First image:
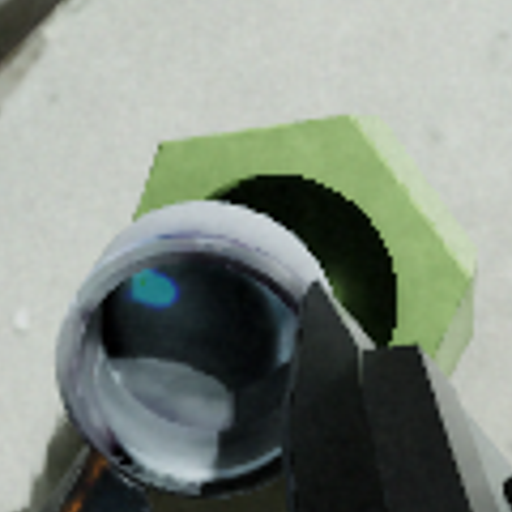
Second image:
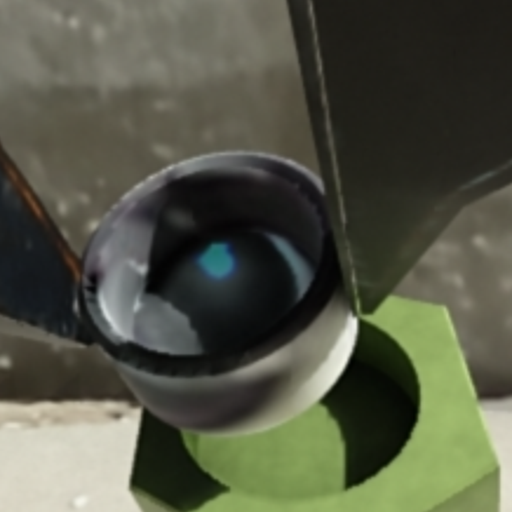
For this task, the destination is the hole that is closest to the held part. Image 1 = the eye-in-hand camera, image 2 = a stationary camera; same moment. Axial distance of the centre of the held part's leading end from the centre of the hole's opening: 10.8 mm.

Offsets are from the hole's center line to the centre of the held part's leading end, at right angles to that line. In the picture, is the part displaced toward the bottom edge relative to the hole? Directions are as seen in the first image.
Yes

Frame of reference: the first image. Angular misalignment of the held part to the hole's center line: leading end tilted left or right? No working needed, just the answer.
Left

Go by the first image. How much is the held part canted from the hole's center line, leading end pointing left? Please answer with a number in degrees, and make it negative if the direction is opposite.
9

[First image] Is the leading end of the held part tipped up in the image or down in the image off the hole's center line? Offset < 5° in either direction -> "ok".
Up

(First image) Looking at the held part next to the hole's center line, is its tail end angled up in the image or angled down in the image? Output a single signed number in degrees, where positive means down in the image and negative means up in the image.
11
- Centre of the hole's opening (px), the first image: [275, 298]
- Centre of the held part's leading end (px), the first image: [209, 323]
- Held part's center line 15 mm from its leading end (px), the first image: [193, 377]
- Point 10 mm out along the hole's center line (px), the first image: [257, 313]
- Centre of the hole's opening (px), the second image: [292, 391]
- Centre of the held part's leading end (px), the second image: [233, 324]
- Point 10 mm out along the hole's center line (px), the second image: [276, 338]
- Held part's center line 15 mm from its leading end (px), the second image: [200, 252]
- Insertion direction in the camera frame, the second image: [0.31, 0.76, 0.57]
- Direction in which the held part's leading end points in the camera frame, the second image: [0.33, 0.59, 0.73]
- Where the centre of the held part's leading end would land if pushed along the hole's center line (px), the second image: [252, 381]
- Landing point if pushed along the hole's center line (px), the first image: [232, 307]
